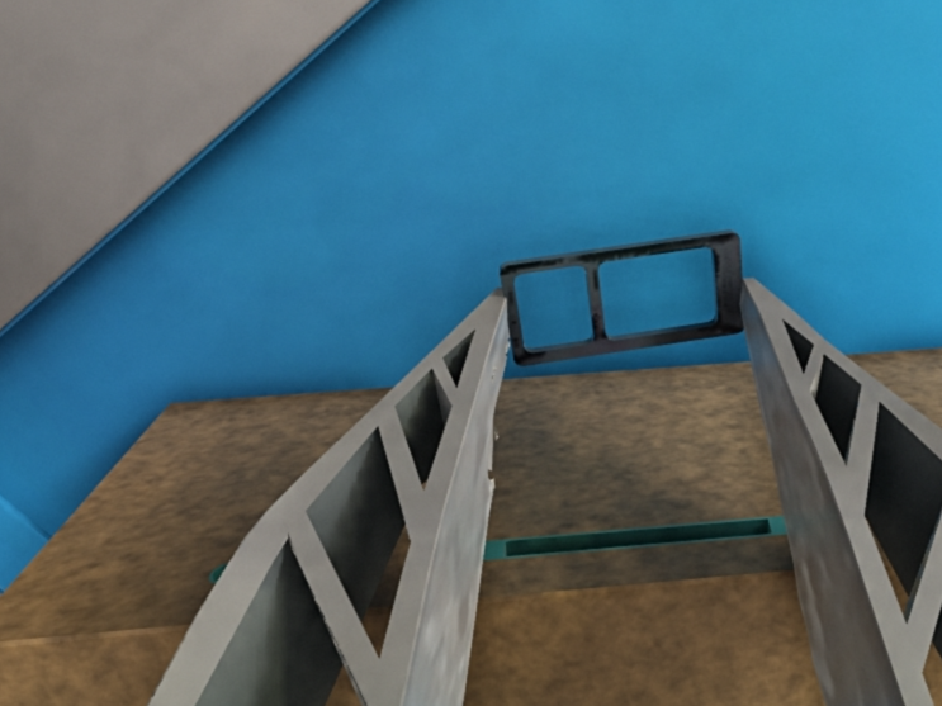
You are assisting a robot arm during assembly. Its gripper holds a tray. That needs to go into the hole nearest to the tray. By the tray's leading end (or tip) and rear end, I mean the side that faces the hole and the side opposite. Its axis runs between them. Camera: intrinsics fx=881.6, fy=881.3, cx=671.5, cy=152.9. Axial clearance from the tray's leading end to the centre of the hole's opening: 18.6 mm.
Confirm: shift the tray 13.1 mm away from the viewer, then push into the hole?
Not yet. That move goes the wrong way. Roll the tray 9 degrees clockwise, as seen from its rear end. Shift the tray 13.1 mm toward the viewer. Then guide it straight in.
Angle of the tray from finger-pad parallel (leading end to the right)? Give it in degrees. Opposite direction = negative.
2
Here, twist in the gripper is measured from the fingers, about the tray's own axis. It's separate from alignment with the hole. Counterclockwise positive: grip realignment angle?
-9°
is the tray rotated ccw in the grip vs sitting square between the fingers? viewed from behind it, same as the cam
yes
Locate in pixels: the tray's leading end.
(631, 347)
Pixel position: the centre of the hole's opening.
(638, 537)
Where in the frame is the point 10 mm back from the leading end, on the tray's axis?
(628, 276)
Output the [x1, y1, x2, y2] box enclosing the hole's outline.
[503, 518, 771, 556]
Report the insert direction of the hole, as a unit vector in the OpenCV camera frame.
[0.03, 0.97, 0.26]
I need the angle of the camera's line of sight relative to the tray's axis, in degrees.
62 degrees
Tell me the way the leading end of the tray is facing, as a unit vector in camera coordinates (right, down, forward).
[0.04, 0.96, 0.27]
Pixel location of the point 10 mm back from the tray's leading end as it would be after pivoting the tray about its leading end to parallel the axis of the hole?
(628, 276)
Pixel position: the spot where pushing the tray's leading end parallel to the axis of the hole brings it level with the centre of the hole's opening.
(637, 472)
